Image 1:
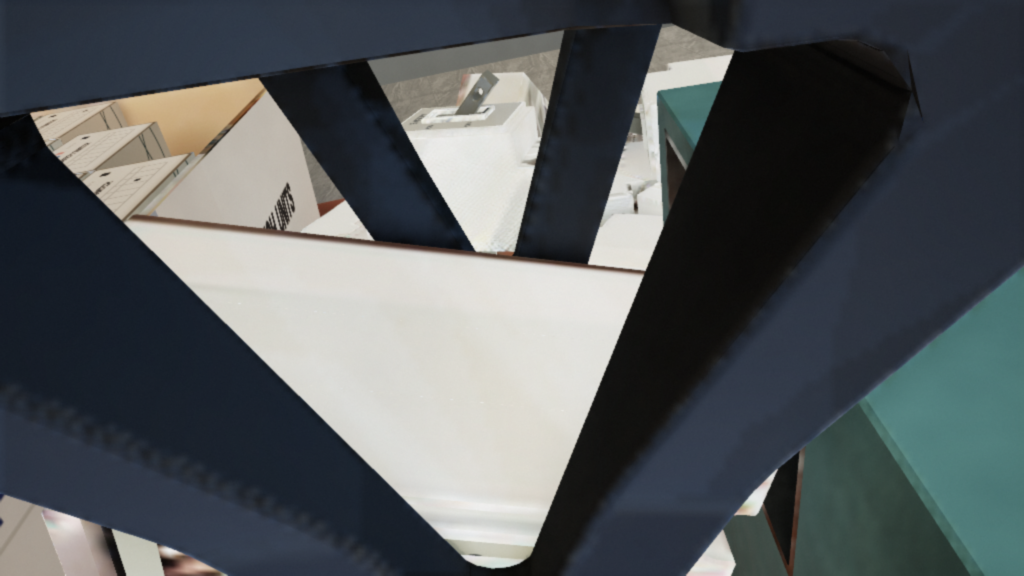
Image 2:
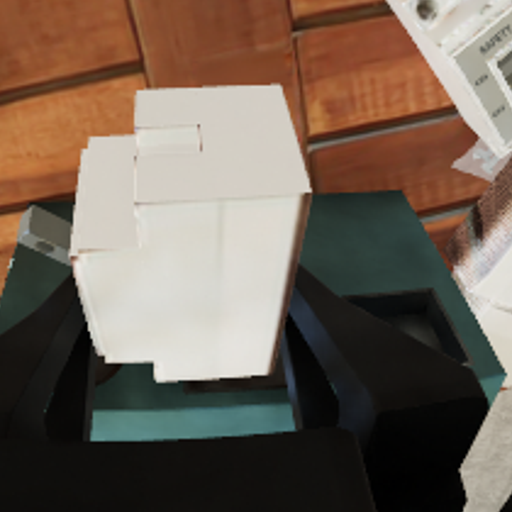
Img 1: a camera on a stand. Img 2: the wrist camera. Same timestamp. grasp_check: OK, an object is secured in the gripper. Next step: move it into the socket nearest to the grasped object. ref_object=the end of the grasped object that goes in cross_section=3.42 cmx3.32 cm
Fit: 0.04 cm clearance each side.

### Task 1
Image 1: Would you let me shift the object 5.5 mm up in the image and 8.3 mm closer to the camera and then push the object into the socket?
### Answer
No. That move goes the wrong way. Swing the object's tail end 10° down in the image and 12° farther from the camera, pivoting on its leading end. Move the object 5.5 mm up in the image and 8.3 mm farther from the camera. Then push it straight in.
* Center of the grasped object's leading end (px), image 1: [713, 445]
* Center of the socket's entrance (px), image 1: [758, 400]
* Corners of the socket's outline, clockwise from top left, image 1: [728, 244], [805, 378], [791, 574], [728, 413]
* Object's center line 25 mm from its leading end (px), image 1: [531, 431]
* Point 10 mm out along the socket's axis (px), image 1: [690, 408]
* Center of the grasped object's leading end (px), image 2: [210, 329]
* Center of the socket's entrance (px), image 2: [241, 343]
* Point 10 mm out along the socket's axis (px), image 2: [243, 321]
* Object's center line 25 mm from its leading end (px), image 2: [211, 284]
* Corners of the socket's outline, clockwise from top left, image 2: [184, 308], [286, 303], [305, 382], [189, 389]
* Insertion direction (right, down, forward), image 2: [0.01, 0.89, 0.45]
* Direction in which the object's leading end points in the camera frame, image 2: [0.03, 0.74, 0.68]
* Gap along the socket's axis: 8.9 mm
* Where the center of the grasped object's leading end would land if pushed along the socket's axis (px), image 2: [210, 349]
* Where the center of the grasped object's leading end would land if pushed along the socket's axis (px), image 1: [780, 438]
